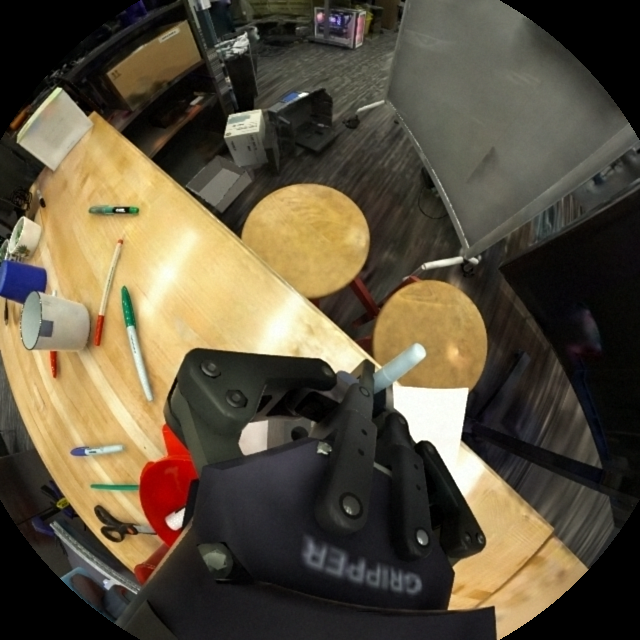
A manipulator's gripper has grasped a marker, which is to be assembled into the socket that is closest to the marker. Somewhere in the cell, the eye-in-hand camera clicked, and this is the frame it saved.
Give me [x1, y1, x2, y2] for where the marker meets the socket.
[250, 380, 350, 480]
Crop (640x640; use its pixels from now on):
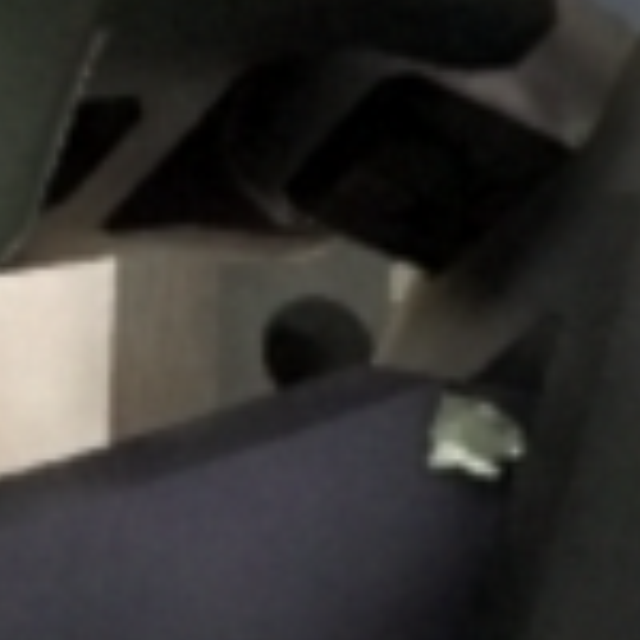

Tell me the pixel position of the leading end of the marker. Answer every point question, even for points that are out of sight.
(395, 299)

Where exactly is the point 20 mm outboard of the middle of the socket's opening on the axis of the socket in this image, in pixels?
(394, 317)

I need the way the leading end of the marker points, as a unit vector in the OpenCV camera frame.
[-0.48, 0.61, 0.63]

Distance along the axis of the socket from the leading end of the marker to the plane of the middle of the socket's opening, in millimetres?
19 mm

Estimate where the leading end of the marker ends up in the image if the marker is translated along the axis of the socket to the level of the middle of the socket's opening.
(325, 336)

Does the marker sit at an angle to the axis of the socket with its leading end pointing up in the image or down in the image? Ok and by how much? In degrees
Hard to tell from this view: somewhere between 7 degrees up and 31 degrees down. I'd look again from closer, or from another side.

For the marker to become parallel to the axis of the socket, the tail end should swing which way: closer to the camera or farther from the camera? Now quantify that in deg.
Can't tell exactly from this view: probably between 28 degrees closer and 10 degrees farther. A closer look or another angle would help.

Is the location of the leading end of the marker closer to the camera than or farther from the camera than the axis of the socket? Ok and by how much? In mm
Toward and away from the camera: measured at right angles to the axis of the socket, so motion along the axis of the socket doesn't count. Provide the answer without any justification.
Farther, 2 mm

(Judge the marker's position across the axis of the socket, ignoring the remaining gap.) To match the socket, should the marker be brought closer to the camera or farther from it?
Closer

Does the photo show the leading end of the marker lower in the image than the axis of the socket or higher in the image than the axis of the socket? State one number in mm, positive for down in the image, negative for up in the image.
-2

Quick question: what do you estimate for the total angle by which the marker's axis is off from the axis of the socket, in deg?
2 degrees
